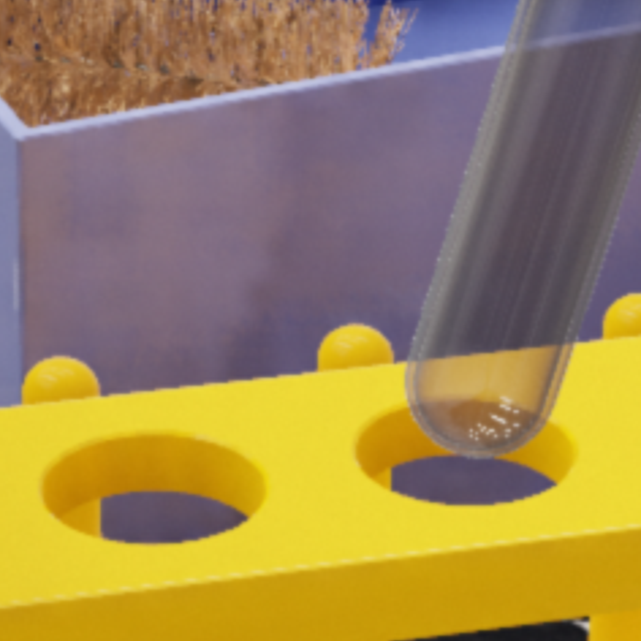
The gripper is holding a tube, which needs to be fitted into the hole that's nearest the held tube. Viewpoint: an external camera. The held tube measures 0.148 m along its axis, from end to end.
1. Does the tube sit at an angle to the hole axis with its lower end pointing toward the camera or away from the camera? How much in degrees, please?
6° away
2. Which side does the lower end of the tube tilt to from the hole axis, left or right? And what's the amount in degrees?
13° left
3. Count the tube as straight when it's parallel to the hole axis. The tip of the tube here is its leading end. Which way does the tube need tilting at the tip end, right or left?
Right
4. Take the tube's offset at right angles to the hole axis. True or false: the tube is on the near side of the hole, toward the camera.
True
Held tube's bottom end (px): (462, 441)
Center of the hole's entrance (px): (465, 449)
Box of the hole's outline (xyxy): [355, 396, 573, 503]
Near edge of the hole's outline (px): (463, 504)
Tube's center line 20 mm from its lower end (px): (514, 277)
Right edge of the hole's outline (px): (575, 452)
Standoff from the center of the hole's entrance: 5.9 mm
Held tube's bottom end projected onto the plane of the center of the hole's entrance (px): (460, 493)
